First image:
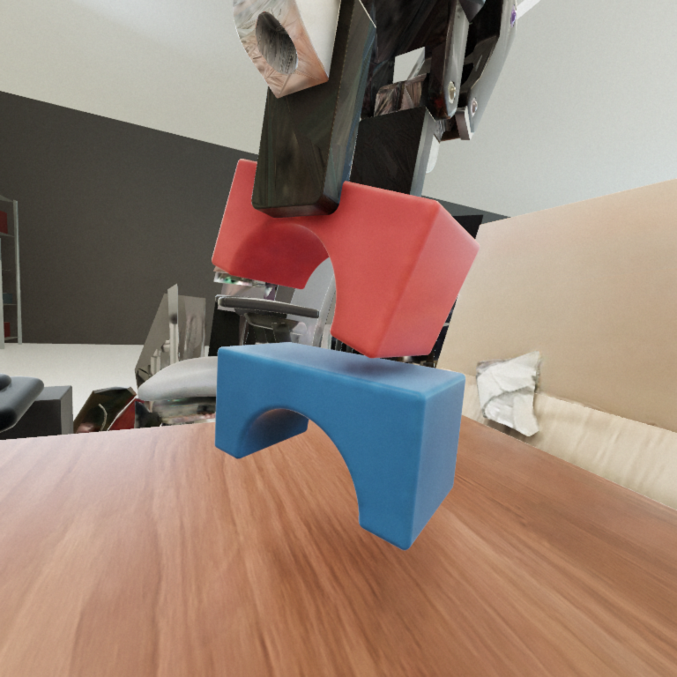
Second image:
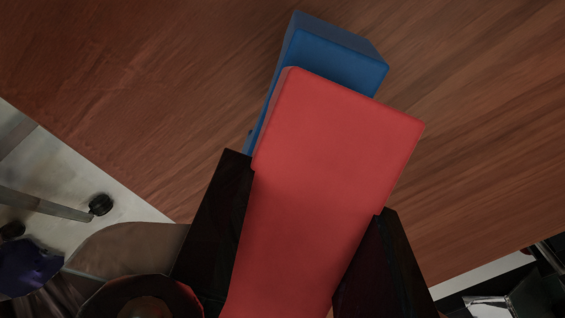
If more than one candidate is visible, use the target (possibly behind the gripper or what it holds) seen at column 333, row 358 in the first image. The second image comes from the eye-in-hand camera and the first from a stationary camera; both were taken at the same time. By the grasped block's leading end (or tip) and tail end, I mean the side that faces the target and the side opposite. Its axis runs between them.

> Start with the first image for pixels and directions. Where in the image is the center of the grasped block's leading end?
[313, 307]
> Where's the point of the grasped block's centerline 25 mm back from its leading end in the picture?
[346, 215]
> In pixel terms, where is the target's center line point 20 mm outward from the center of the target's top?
[338, 280]
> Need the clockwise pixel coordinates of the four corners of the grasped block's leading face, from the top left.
[208, 263], [284, 280], [430, 356], [370, 361]
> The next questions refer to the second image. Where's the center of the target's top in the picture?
[301, 138]
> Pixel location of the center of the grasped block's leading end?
[290, 182]
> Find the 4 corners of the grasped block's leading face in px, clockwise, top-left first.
[283, 65], [380, 106], [296, 280], [209, 251]
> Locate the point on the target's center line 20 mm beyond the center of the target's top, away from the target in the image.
[304, 176]
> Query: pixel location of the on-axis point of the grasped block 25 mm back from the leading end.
[299, 220]
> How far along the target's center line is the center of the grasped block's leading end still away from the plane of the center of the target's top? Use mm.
12.8 mm
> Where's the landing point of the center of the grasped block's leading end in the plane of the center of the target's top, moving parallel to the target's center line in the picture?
[290, 158]
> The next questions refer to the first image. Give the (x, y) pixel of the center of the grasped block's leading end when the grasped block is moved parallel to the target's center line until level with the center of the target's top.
[310, 353]
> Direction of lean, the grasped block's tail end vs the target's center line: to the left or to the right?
right
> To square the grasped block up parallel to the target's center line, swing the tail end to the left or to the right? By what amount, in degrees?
left, 16°
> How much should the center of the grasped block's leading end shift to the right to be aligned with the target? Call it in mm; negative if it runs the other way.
6.2
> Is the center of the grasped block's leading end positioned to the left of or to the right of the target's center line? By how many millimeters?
left, 6.2 mm
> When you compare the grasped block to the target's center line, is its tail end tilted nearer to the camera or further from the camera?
nearer
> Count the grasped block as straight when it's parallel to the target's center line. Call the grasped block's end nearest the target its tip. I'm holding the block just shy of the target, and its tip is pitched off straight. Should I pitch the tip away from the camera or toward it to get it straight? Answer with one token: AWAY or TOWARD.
TOWARD
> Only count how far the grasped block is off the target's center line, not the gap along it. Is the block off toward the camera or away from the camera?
away from the camera
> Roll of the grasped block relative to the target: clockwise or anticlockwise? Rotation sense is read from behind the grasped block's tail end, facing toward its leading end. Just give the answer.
clockwise
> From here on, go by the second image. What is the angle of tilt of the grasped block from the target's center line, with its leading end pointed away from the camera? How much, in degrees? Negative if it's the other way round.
18
